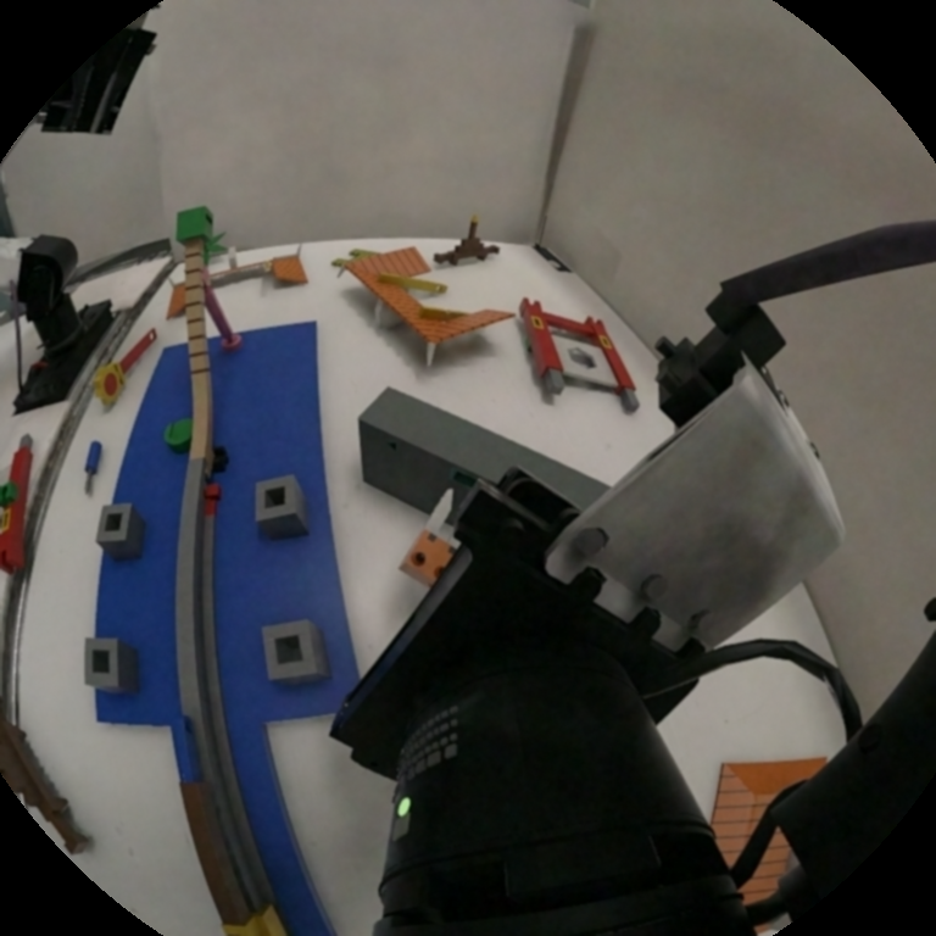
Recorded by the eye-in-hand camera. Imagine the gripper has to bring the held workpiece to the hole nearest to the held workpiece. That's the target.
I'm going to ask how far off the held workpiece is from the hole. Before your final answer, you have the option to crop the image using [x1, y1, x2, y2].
[380, 400, 580, 600]
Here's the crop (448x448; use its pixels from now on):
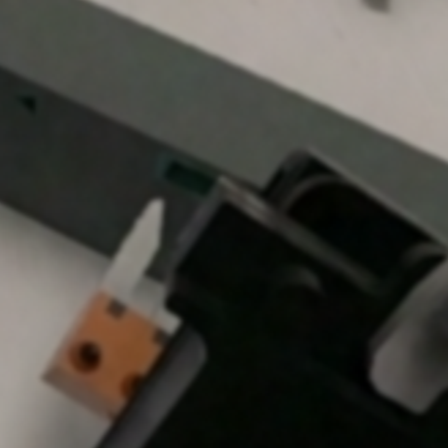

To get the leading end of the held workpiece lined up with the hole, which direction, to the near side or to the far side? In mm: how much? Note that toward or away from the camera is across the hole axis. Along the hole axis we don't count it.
0.5 mm to the near side

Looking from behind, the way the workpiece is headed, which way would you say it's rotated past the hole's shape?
Clockwise.

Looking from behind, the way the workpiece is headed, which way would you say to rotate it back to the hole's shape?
Counterclockwise.

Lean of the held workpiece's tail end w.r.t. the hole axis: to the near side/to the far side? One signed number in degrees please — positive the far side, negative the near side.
5

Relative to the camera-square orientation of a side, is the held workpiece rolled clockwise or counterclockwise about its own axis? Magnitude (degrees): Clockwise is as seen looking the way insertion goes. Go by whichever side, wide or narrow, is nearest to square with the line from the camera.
8 degrees clockwise

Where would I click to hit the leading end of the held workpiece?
(186, 223)

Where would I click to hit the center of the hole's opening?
(207, 187)

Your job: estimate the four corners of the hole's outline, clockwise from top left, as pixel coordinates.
(166, 155), (255, 197), (247, 218), (161, 177)

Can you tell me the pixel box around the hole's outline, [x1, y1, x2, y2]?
[161, 155, 255, 218]

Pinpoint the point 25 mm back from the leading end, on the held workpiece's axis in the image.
(140, 304)

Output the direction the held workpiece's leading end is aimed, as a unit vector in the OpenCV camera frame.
[0.43, -0.72, 0.54]

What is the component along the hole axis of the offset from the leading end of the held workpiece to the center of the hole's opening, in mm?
12.5

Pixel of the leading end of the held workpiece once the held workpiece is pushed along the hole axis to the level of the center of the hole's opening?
(206, 188)
